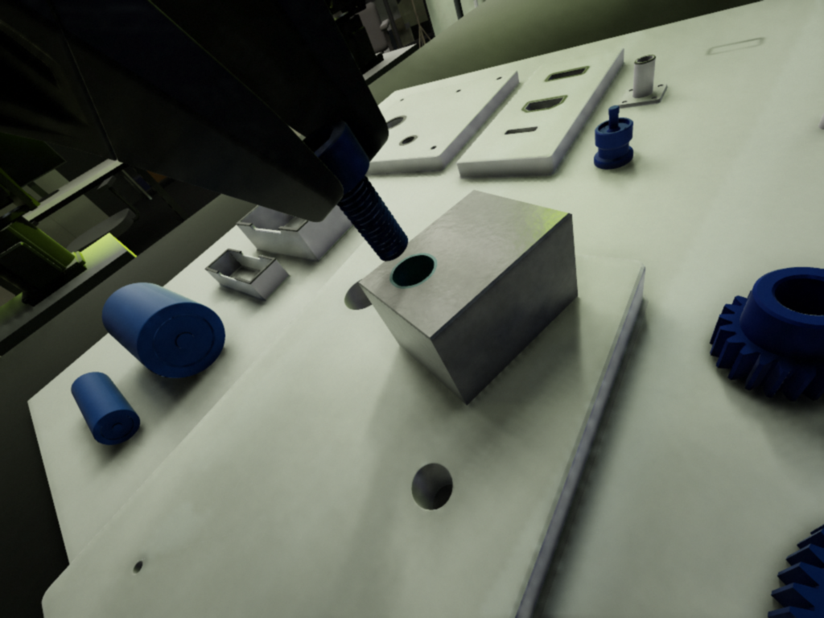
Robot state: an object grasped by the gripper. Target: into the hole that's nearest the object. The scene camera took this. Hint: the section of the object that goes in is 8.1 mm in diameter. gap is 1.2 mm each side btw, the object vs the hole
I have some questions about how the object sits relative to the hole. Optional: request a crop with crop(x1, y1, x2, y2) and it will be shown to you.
crop(280, 110, 500, 330)
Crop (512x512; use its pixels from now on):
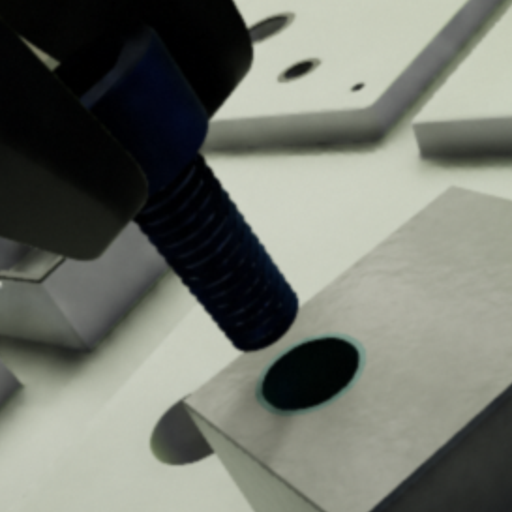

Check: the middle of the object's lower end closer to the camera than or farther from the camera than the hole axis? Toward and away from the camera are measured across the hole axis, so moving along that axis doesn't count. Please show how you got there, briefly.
Bottom at [266, 322], hole at [309, 372]
Gap along the axis ≈ 4.9 mm
Pushed straight in, it lands at [284, 358]
Its miss has a component of 24.6 px farther from the camera
Scale that way ≈ 5.68 px/mm
Offset = 24.6 / 5.68 = 4.3 mm
Answer: farther

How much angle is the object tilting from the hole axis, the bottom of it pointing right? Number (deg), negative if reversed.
+7

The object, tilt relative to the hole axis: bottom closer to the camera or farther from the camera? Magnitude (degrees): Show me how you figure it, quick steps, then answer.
If it were straight, the object would be seen about 58° from end-on
It's seen about 54° from end-on
Its upper end leans 58 - 54 = 4° closer to the camera, so its bottom points farther from the camera
Answer: 4° farther

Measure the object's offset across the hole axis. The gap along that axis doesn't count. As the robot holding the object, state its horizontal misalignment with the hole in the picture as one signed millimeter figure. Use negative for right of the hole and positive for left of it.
+1.6 mm

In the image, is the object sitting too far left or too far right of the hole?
Left

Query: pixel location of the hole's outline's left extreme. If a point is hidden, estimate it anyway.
[263, 396]

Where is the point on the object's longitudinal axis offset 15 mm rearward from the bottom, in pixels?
[182, 208]

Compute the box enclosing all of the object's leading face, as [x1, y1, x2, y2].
[231, 291, 301, 354]

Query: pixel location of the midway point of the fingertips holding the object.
[181, 158]

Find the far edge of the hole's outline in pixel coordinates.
[296, 346]

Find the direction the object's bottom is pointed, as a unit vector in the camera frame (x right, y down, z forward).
[0.45, 0.54, 0.71]

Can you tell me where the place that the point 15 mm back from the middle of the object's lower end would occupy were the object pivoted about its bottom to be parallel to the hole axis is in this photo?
[198, 191]
